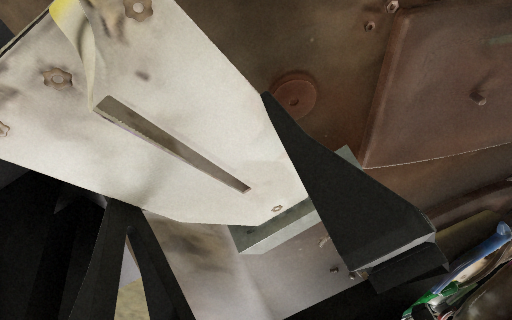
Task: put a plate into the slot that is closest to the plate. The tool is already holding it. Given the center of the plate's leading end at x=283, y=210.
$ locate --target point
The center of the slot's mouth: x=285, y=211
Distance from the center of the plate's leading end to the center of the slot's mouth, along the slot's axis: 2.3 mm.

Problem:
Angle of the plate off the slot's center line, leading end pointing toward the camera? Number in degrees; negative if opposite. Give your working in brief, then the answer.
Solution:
Leading end at x=283, y=210
50 mm back along its center line: x=244, y=189
If it were straight, that would be at x=250, y=199
The difference has a component of 9.5 px away from the camera
At about 1.69 px/mm, that's 9.5 / 1.69 = 5.6 mm
Its back end leans asin(5.6 / 50) = 6° that way, so its leading end points toward the camera
=> 6
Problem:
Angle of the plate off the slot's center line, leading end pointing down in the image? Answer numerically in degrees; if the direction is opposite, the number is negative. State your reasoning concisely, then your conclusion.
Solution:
Leading end at x=283, y=210
50 mm back along its center line: x=244, y=189
If it were straight, that would be at x=250, y=199
The difference has a component of 8.1 px up in the image
At about 1.92 px/mm, that's 8.1 / 1.92 = 4.2 mm
Its back end leans asin(4.2 / 50) = 5° that way, so its leading end points down in the image
=> 5
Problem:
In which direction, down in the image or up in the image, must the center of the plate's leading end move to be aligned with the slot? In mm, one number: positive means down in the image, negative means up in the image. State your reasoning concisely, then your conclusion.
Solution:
Leading end at x=283, y=210, slot at x=285, y=211
Gap along the axis ≈ 2.3 mm
Pushed straight in, it lands at x=285, y=211
Its miss has a component of 0.7 px up in the image
Scale that way ≈ 1.54 px/mm
Offset = 0.7 / 1.54 = 0.5 mm
=> 0.5
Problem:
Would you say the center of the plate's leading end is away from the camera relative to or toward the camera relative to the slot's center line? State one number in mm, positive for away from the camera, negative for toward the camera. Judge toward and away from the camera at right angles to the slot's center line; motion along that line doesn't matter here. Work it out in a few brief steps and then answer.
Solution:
Leading end at x=283, y=210, slot at x=285, y=211
Gap along the axis ≈ 2.3 mm
Pushed straight in, it lands at x=285, y=211
Its miss has a component of 0.6 px away from the camera
Scale that way ≈ 1.44 px/mm
Offset = 0.6 / 1.44 = 0.4 mm
=> 0.4
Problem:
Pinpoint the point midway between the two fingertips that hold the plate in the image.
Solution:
x=191, y=152
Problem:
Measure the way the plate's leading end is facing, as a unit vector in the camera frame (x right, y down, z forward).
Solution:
[0.48, 0.35, 0.80]
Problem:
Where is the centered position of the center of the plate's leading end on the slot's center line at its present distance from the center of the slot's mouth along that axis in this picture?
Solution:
x=284, y=211
